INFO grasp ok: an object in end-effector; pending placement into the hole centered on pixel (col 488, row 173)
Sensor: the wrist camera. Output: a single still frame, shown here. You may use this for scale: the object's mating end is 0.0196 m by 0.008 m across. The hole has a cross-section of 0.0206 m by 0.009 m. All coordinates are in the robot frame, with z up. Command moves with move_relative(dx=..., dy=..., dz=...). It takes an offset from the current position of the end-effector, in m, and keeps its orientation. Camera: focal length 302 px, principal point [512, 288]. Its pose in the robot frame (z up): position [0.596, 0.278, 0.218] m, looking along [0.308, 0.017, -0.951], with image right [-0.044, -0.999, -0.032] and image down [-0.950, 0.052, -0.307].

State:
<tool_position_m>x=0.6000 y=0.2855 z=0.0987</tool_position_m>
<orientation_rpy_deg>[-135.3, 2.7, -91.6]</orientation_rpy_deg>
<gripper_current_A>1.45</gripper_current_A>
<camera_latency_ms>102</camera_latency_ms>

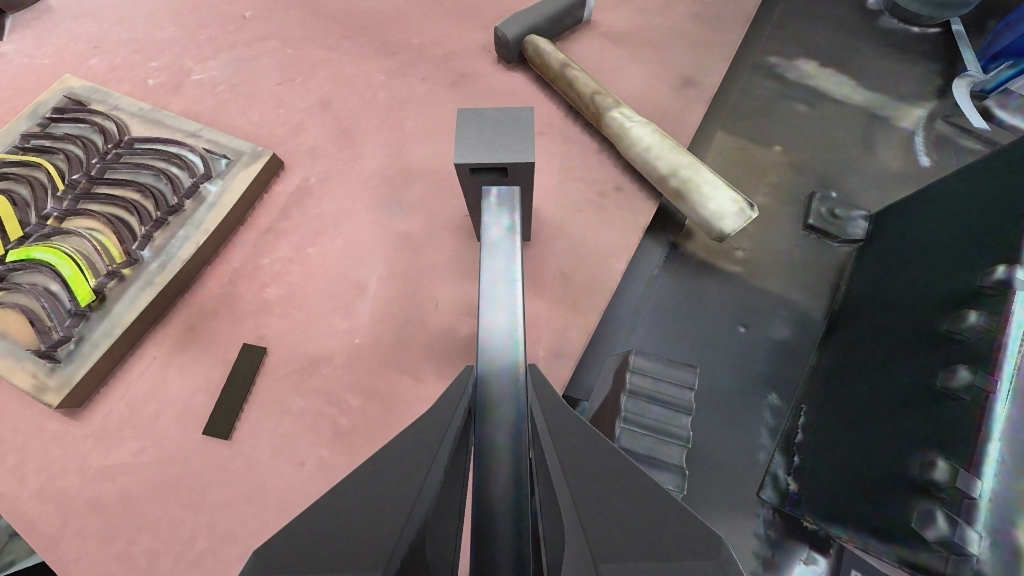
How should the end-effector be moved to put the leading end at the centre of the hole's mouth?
move_relative(dx=0.0142, dy=0.0068, dz=-0.0037)

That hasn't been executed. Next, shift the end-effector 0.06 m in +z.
move_relative(dx=0.0000, dy=0.0000, dz=0.0600)
